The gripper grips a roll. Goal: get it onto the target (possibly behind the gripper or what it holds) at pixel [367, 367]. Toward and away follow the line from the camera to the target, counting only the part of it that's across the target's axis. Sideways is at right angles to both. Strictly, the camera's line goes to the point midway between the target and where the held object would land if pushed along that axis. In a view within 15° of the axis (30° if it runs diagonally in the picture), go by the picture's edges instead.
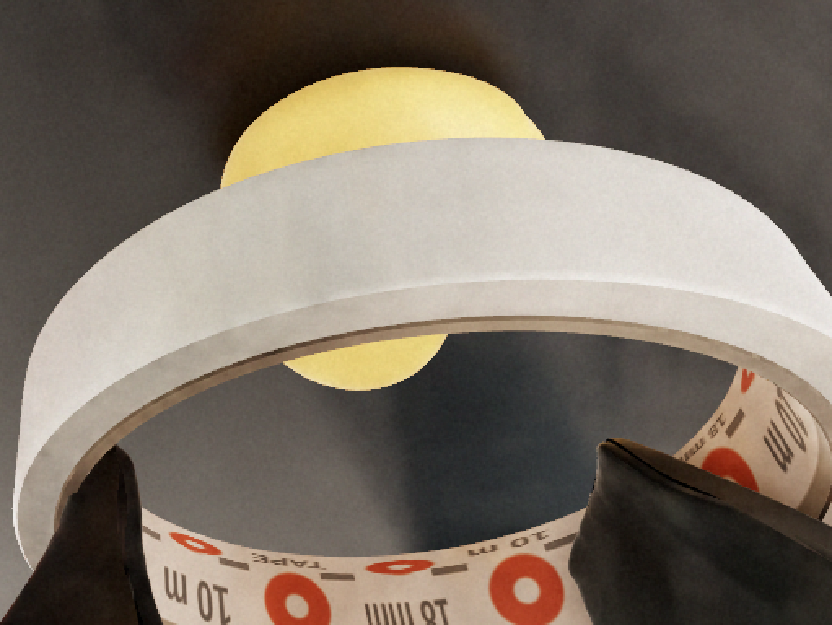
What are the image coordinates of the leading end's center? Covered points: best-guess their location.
(378, 411)
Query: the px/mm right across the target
7.9
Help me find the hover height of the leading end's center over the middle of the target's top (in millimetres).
9.3 mm
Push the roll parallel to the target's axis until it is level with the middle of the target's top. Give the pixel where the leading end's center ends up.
(363, 352)
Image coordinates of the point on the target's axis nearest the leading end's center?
(382, 427)
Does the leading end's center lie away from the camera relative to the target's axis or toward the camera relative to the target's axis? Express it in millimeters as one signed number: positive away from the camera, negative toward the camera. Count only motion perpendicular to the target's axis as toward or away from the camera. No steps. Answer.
-3.7
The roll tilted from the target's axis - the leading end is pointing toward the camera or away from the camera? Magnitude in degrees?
away, 1°
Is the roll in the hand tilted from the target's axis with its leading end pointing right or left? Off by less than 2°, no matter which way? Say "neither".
neither
